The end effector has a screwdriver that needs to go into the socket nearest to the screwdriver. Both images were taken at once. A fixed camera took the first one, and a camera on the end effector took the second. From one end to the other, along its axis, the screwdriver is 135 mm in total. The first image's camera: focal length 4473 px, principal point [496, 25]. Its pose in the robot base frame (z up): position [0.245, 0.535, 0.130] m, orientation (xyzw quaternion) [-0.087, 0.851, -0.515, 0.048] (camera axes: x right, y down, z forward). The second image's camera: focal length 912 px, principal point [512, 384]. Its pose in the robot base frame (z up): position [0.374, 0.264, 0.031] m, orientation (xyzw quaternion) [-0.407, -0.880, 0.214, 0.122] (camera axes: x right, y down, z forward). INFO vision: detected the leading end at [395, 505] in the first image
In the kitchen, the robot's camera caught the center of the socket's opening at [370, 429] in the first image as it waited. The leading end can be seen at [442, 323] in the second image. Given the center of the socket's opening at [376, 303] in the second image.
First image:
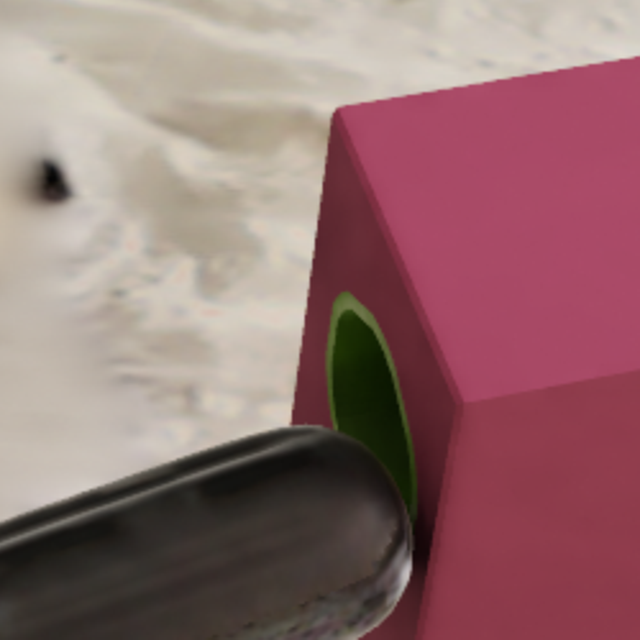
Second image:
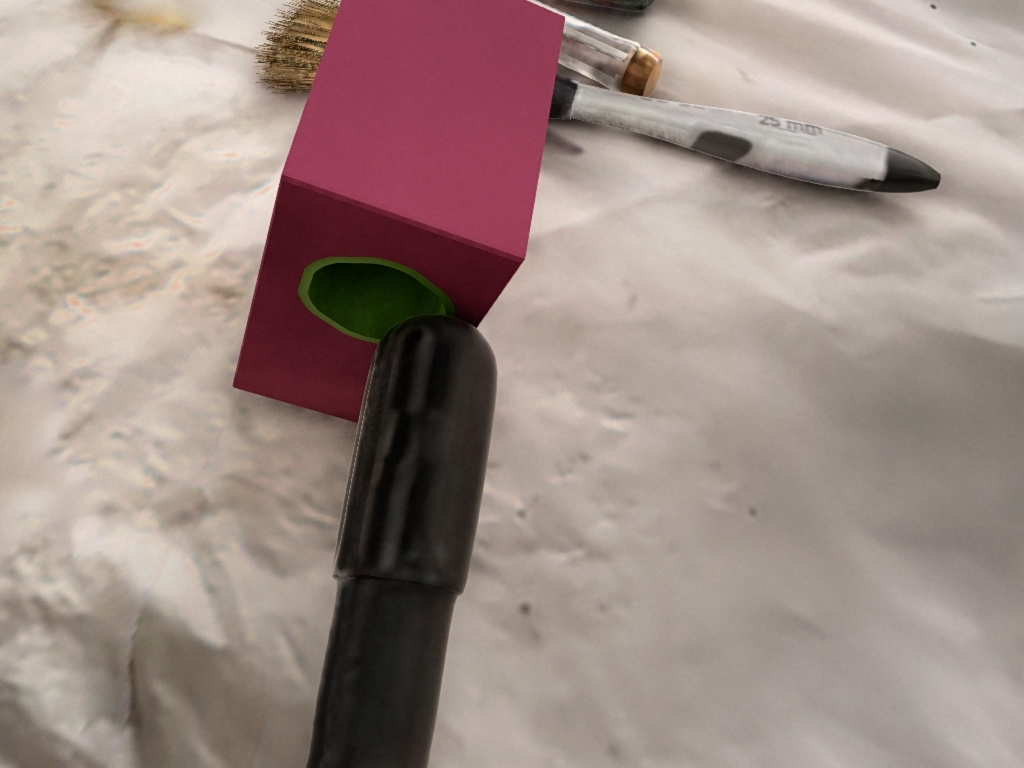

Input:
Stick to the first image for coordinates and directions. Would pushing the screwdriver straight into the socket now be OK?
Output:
No. Swing the screwdriver's back end 9° toward the top of the picture and 4° to the near side, pivoting on its leading end. Move the screwdriver 7.1 mm toward the top of the picture and 8.4 mm to the far side. Then push it straight in.
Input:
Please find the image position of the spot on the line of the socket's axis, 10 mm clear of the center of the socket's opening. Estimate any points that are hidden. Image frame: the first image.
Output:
[266, 450]
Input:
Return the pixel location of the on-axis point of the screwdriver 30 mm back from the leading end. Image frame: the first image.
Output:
[80, 620]
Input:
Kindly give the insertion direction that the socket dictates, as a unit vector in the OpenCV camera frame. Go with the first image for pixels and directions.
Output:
[0.94, -0.15, 0.31]
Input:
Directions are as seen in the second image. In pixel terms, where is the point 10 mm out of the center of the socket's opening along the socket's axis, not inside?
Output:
[363, 356]
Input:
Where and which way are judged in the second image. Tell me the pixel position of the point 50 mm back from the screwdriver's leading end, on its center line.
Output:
[392, 643]
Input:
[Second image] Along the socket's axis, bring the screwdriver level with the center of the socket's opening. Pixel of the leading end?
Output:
[443, 316]
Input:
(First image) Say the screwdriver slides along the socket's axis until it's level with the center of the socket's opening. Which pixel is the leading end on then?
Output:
[410, 502]
